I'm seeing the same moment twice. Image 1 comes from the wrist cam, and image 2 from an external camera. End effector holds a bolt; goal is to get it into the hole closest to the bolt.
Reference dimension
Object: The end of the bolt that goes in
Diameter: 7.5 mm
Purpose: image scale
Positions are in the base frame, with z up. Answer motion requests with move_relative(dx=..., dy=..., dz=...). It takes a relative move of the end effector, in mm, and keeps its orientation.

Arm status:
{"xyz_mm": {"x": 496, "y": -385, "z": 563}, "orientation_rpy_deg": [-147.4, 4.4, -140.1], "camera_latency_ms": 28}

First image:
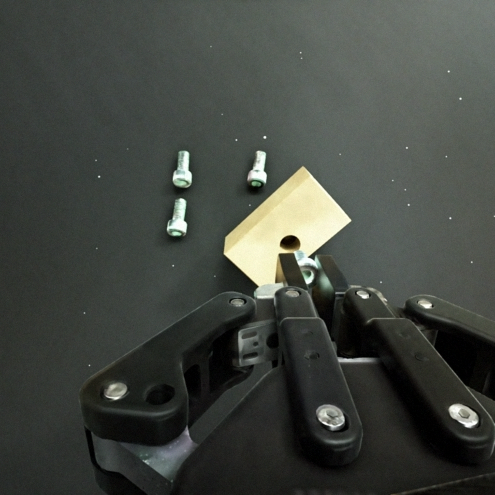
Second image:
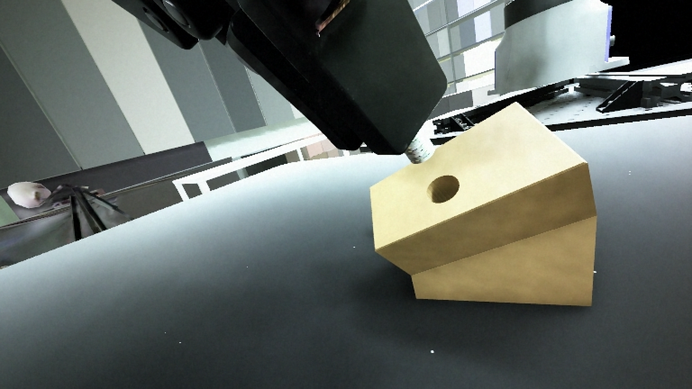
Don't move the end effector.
move_relative(dx=0, dy=0, dz=0)

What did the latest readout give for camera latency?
28 ms
